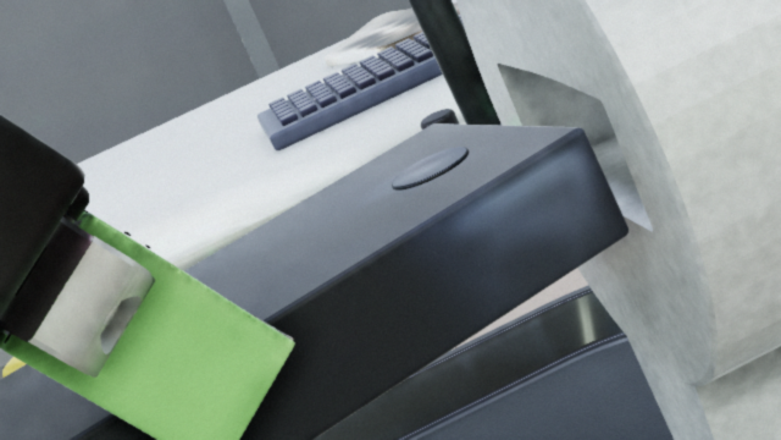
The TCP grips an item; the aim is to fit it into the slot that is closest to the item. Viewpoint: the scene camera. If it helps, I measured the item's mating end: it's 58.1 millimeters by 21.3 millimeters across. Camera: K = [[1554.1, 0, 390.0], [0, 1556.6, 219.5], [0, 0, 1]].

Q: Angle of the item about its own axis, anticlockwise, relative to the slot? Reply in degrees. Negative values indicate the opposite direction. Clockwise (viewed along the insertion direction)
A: 1

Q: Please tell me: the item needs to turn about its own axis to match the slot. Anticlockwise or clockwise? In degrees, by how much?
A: clockwise, 1°

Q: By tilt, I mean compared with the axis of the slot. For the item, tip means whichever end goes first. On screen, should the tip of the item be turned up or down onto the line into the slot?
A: down

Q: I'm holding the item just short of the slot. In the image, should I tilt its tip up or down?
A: Down

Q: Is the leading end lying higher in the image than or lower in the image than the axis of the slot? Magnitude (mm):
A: lower, 2.4 mm

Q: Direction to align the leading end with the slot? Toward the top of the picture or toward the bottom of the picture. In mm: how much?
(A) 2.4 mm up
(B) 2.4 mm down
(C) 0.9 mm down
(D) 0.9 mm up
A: A

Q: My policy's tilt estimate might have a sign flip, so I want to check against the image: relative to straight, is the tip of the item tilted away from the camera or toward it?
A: The tip is tilted away from the camera.

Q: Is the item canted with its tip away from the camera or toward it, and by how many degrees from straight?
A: Tip away from the camera, 12°

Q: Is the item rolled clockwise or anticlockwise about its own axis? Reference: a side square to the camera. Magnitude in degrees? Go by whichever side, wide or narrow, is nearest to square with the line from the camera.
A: clockwise, 17°

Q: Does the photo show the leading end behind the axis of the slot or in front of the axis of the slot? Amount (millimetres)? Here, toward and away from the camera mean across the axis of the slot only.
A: behind, 1.1 mm

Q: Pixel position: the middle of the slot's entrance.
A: [567, 137]

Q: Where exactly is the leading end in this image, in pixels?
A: [525, 172]

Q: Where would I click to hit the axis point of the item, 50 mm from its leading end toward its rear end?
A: [299, 313]

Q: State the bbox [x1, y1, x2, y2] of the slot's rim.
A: [494, 58, 654, 233]

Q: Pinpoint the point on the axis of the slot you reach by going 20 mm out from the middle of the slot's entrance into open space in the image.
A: [469, 185]

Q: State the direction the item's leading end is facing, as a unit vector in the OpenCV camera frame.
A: [0.81, -0.49, 0.32]

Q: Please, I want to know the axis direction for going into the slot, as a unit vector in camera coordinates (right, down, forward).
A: [0.89, -0.43, 0.11]

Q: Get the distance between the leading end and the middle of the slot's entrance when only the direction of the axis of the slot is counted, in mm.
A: 9.5 mm

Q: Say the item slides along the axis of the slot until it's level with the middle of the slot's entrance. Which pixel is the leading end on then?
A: [571, 150]

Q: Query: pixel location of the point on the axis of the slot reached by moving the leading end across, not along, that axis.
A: [521, 160]
